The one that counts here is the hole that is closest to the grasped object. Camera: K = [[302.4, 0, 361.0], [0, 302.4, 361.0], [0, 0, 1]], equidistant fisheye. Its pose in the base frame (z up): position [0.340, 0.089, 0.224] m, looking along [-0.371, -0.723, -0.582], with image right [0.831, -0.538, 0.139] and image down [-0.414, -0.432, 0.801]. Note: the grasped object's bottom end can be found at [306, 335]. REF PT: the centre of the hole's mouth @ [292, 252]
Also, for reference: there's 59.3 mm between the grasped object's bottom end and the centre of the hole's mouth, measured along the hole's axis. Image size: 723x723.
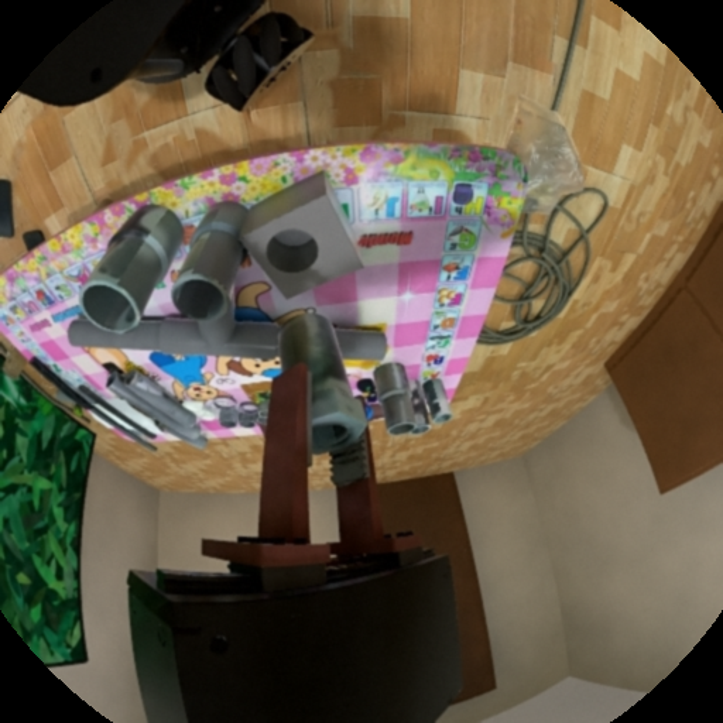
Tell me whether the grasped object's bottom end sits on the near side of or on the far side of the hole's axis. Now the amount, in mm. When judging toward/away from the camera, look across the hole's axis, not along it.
Far side, 17.0 mm
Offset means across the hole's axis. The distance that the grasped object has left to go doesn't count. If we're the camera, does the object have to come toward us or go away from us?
toward us
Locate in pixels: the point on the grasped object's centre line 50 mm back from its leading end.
[321, 409]
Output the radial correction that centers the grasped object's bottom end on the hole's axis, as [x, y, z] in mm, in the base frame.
[4.6, 18.7, 0.0]
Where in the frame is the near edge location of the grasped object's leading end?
[306, 313]
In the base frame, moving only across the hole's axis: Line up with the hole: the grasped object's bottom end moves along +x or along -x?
+x
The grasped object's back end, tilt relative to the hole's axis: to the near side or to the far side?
Near side
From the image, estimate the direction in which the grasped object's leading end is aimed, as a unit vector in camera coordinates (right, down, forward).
[-0.25, -0.73, 0.64]
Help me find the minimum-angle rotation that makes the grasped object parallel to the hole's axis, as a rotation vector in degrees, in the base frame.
[1, -8, 0]
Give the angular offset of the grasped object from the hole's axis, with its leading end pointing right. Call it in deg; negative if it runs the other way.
-6
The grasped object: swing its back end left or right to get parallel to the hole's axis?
Left
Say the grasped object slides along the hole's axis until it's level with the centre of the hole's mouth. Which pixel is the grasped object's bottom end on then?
[305, 272]
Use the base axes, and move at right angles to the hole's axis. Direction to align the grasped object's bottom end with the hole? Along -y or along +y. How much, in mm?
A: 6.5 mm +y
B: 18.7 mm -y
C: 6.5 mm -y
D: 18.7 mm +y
D
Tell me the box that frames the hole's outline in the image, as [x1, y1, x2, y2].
[266, 229, 318, 272]
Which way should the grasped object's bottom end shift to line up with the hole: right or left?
Left
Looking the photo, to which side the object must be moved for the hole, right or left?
Left
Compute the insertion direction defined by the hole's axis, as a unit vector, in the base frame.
[0.00, 0.00, -1.00]
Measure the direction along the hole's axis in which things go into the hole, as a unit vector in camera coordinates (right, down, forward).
[-0.14, -0.80, 0.58]
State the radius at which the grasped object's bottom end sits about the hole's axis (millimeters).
19.3 mm
